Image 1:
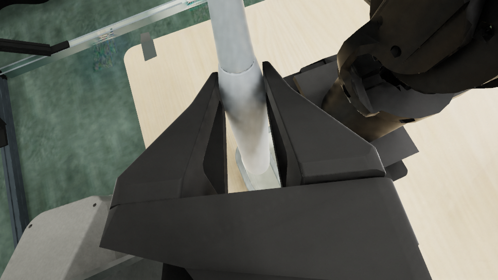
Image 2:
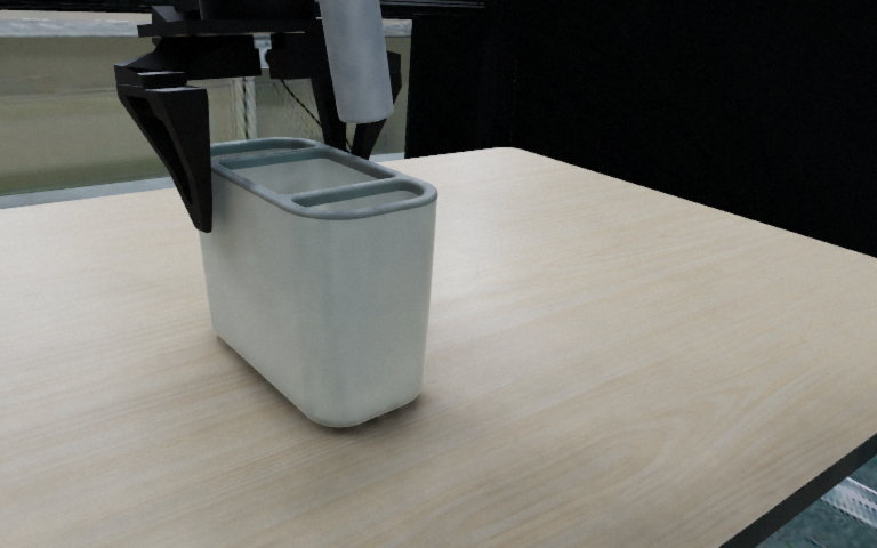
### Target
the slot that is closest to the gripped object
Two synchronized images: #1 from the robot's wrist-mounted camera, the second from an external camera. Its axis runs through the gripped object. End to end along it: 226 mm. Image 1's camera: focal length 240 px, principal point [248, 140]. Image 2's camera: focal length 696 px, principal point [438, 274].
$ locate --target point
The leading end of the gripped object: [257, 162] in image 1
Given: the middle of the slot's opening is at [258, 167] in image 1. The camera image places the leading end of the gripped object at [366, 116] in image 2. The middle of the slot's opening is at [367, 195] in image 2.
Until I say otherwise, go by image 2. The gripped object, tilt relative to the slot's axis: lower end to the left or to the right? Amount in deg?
Right, 9°
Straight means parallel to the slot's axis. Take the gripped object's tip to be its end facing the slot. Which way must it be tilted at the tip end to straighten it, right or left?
left
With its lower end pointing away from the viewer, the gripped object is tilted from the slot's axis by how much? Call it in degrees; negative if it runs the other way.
3
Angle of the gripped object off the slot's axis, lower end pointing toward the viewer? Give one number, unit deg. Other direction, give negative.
-3
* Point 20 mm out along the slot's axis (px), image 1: [257, 165]
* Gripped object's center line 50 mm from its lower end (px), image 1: [253, 143]
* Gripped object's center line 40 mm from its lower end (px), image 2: [352, 21]
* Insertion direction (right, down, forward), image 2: [-0.05, 0.92, 0.39]
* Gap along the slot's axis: 36 mm
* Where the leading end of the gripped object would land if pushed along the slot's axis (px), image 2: [366, 195]
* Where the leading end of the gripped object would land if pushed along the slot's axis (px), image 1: [258, 167]
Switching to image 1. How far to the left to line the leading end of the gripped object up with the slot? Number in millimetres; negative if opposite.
0
